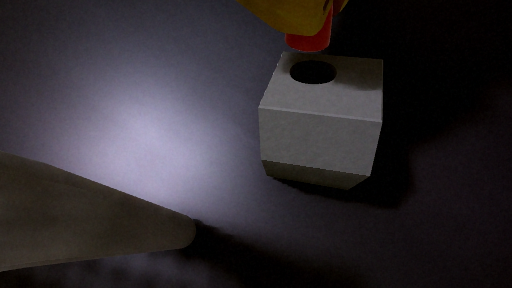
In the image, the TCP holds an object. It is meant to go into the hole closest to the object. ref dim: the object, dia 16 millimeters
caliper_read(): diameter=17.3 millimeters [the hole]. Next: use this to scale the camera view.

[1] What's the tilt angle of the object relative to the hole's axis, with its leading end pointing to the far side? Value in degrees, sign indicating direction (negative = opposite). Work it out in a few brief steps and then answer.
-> If it were straight, the object would be seen about 65° from end-on
It's seen about 64° from end-on
Its tail end leans 65 - 64 = 1° to the near side, so its leading end points to the far side
Answer: 1

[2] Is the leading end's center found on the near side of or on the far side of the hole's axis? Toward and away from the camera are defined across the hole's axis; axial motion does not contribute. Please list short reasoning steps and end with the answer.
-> Leading end at (306, 41), hole at (313, 71)
Gap along the axis ≈ 10.1 mm
Pushed straight in, it lands at (305, 66)
Its miss has a component of 4.6 px to the far side
Scale that way ≈ 1.35 px/mm
Offset = 4.6 / 1.35 = 3.4 mm
Answer: far side

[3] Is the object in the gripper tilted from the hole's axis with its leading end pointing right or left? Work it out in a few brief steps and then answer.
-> Leading end at (306, 41)
10 mm back along its center line: (310, 14)
If it were straight, that would be at (308, 14)
The difference has a component of 2.3 px right
At about 2.95 px/mm, that's 2.3 / 2.95 = 0.8 mm
Its tail end leans asin(0.8 / 10) = 5° that way, so its leading end points left
Answer: left

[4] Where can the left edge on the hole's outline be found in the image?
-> (288, 71)

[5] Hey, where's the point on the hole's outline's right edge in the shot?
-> (337, 72)

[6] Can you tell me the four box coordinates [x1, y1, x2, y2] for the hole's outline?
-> [289, 60, 336, 84]

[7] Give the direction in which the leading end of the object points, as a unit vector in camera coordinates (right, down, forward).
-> [-0.03, 0.74, 0.67]

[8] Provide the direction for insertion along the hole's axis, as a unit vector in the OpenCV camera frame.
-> [0.05, 0.75, 0.66]

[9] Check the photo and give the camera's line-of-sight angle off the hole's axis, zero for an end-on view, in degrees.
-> 60 degrees
